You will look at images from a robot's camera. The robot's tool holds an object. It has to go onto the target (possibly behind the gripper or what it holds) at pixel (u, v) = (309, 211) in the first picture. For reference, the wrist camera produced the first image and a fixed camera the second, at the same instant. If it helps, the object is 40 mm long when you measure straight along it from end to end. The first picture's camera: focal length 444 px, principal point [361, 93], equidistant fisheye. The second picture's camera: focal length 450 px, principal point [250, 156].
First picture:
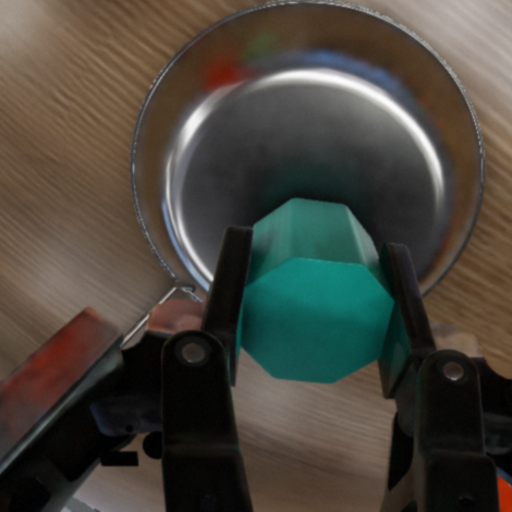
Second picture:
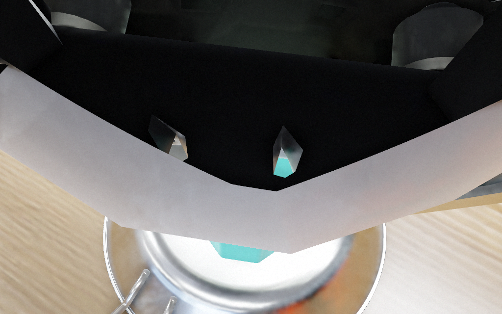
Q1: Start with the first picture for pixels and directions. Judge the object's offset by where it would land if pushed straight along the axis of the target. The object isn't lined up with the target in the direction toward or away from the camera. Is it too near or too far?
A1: Too far
